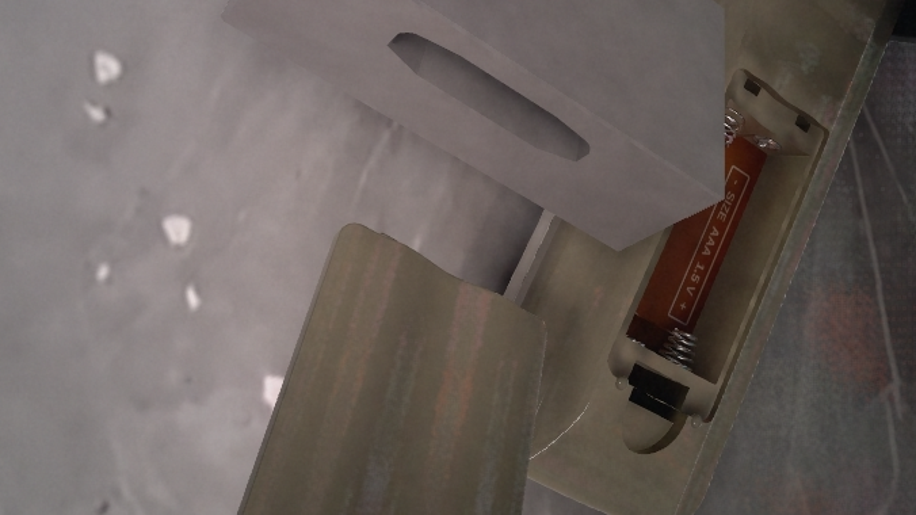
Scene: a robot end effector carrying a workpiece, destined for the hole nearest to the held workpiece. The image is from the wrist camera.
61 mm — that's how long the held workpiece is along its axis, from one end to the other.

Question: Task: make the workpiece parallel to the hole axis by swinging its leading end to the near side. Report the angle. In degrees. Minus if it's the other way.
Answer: 1
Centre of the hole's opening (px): (493,100)
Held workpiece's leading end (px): (451,264)
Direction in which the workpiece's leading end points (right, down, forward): [0.18, -0.75, 0.64]
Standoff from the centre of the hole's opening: 22.2 mm
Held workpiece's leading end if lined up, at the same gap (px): (454,264)
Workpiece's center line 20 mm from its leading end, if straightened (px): (402,467)
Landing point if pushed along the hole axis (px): (490,101)
